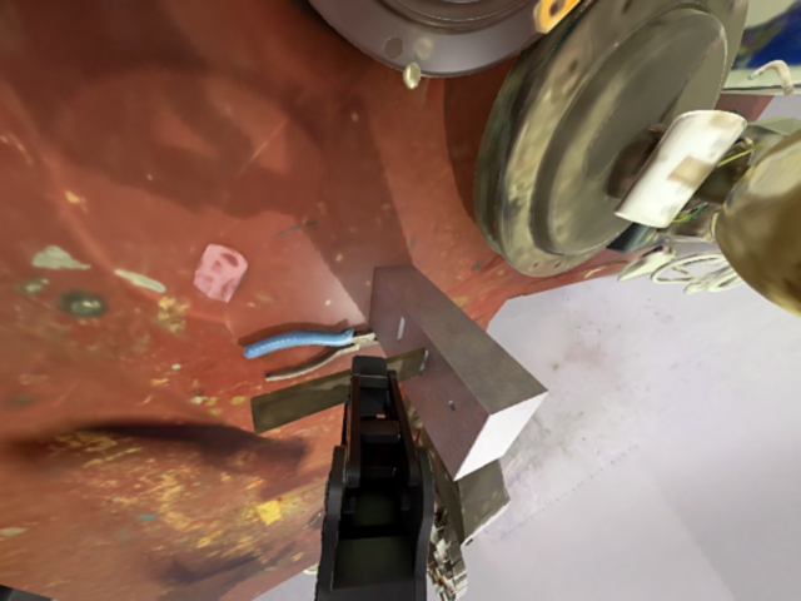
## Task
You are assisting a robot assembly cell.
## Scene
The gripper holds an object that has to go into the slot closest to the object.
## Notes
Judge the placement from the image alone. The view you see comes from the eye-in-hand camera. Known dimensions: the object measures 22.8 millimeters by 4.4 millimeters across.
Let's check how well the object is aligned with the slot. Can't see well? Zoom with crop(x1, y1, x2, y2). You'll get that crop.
crop(270, 270, 450, 450)
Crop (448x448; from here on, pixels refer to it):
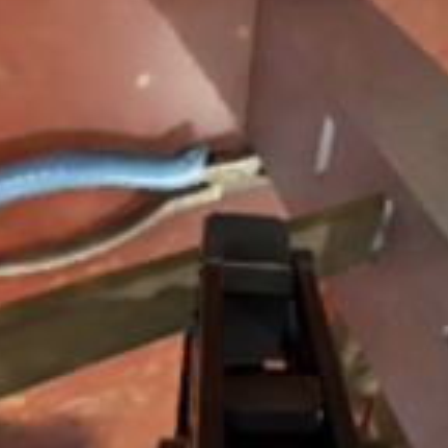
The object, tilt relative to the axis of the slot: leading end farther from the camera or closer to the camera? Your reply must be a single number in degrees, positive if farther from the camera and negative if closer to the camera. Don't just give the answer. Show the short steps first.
If it were straight, the object would be seen about 62° from end-on
It's seen about 55° from end-on
Its back end leans 62 - 55 = 7° closer to the camera, so its leading end points farther from the camera
So: 7
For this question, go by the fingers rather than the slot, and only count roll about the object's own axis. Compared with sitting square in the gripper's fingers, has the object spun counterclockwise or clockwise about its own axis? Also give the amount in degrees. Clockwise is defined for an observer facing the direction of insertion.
1° clockwise
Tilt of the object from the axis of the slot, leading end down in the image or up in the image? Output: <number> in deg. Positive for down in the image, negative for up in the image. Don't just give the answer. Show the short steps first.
Leading end at (373, 228)
50 mm back along its center line: (196, 287)
If it were straight, that would be at (187, 276)
The difference has a component of 13.6 px down in the image
At about 4.64 px/mm, that's 13.6 / 4.64 = 2.9 mm
Its back end leans asin(2.9 / 50) = 3° that way, so its leading end points up in the image
So: -3
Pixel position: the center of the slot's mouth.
(378, 229)
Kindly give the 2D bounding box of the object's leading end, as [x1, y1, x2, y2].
[360, 192, 388, 263]
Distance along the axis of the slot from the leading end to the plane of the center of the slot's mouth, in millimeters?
3.1 mm
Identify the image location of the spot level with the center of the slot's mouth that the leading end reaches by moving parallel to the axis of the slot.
(383, 226)
